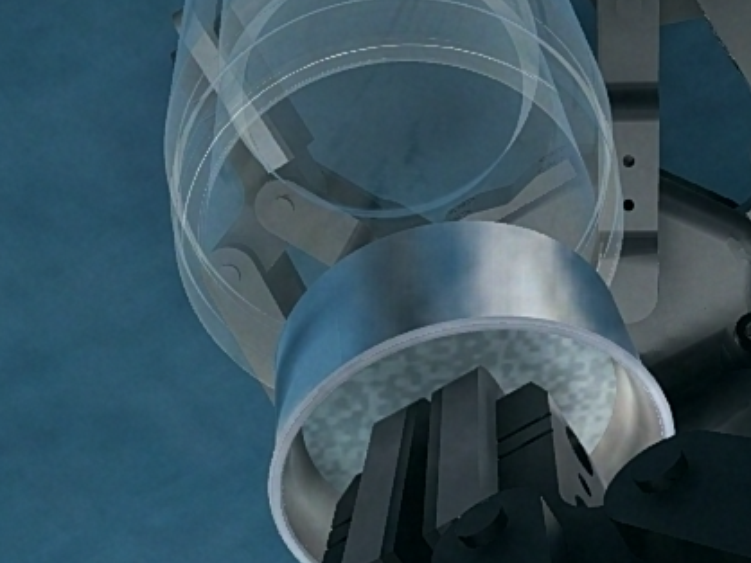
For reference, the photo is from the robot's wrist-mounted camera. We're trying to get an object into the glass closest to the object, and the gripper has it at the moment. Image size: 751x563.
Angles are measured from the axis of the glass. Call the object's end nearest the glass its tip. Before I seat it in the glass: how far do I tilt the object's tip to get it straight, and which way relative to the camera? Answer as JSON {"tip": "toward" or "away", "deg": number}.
{"tip": "away", "deg": 5}
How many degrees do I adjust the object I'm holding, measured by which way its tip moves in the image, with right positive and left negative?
3°
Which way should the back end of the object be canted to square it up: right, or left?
It should be canted left.
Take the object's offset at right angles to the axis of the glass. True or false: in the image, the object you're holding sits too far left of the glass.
False
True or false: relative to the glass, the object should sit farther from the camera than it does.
False
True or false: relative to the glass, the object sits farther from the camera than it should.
True
